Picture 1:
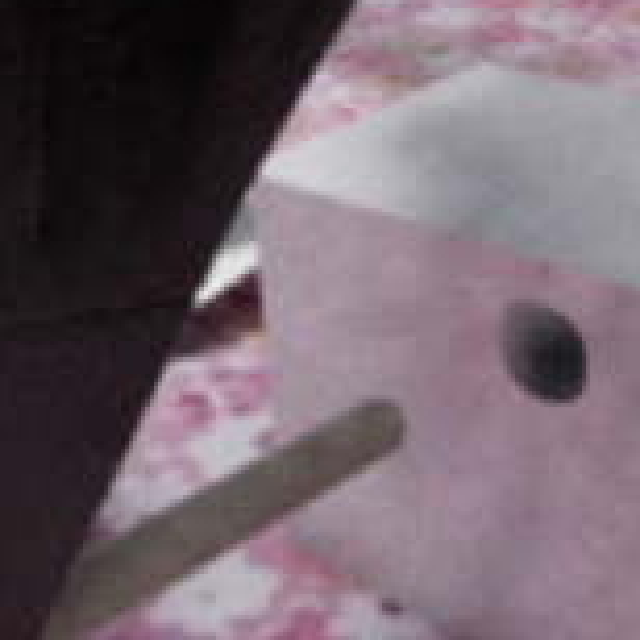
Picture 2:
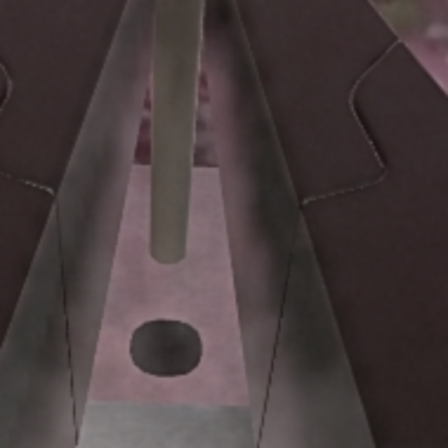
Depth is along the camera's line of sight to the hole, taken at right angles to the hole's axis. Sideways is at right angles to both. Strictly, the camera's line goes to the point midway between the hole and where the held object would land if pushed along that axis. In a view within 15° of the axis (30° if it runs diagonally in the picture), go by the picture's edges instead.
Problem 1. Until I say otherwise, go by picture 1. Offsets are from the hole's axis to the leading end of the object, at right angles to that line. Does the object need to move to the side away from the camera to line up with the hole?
Yes

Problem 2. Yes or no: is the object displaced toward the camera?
Yes

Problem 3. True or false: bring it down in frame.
True
